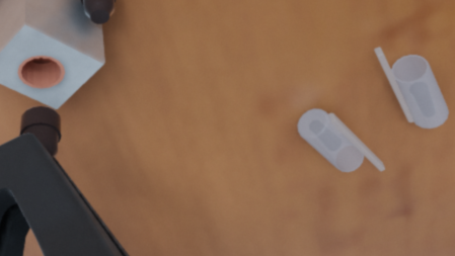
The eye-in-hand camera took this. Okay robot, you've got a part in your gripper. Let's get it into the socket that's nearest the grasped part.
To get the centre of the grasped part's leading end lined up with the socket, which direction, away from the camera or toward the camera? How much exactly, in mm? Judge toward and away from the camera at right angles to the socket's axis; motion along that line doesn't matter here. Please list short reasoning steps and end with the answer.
Leading end at (40, 116), socket at (41, 72)
Gap along the axis ≈ 16.5 mm
Pushed straight in, it lands at (41, 64)
Its miss has a component of 7.4 px toward the camera
Scale that way ≈ 2.9 px/mm
Offset = 7.4 / 2.9 = 2.6 mm
So: 2.6 mm away
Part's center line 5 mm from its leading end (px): (40, 134)
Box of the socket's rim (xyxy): [21, 58, 61, 85]
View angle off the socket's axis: 46°
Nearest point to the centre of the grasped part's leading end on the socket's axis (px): (41, 124)
